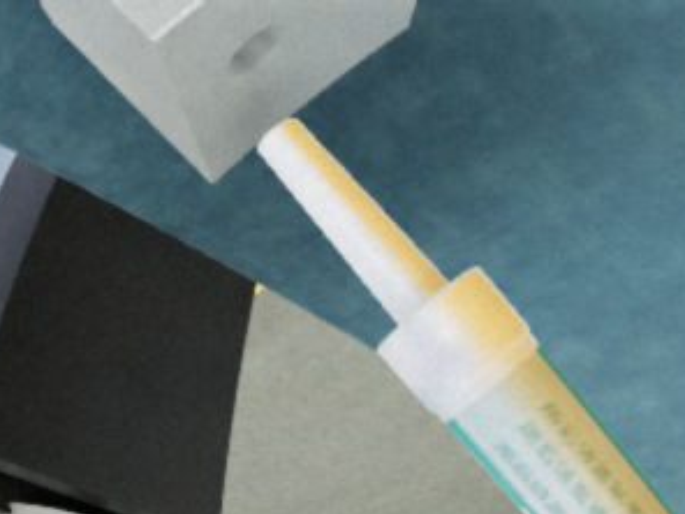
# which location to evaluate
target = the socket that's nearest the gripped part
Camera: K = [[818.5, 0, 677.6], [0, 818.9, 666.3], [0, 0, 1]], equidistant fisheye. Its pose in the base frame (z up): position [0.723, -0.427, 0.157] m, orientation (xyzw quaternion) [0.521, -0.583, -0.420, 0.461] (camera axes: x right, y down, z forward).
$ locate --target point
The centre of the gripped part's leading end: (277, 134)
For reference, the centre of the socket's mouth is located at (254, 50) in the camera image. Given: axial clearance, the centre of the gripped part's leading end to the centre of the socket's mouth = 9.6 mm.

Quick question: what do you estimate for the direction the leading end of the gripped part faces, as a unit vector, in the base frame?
[0.61, 0.50, -0.61]
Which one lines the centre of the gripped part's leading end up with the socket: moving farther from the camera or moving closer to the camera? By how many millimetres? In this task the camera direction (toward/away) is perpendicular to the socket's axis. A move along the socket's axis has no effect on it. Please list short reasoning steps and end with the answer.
Leading end at (277, 134), socket at (254, 50)
Gap along the axis ≈ 9.6 mm
Pushed straight in, it lands at (229, 86)
Its miss has a component of 9.8 px farther from the camera
Scale that way ≈ 2.73 px/mm
Offset = 9.8 / 2.73 = 3.6 mm
So: 3.6 mm closer
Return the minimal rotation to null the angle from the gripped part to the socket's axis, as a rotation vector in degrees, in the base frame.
[3, -3, 0]
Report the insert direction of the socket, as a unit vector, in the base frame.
[0.64, 0.54, -0.55]
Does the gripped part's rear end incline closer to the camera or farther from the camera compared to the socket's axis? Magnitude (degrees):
3 degrees closer
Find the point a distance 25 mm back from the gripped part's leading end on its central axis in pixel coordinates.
(400, 276)
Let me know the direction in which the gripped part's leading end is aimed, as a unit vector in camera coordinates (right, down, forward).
[-0.58, -0.67, -0.46]
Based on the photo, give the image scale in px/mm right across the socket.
8.6
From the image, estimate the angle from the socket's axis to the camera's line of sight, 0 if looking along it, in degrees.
68
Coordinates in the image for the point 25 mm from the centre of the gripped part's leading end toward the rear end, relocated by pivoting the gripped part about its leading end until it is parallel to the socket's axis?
(408, 270)
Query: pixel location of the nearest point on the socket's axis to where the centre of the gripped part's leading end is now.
(303, 99)
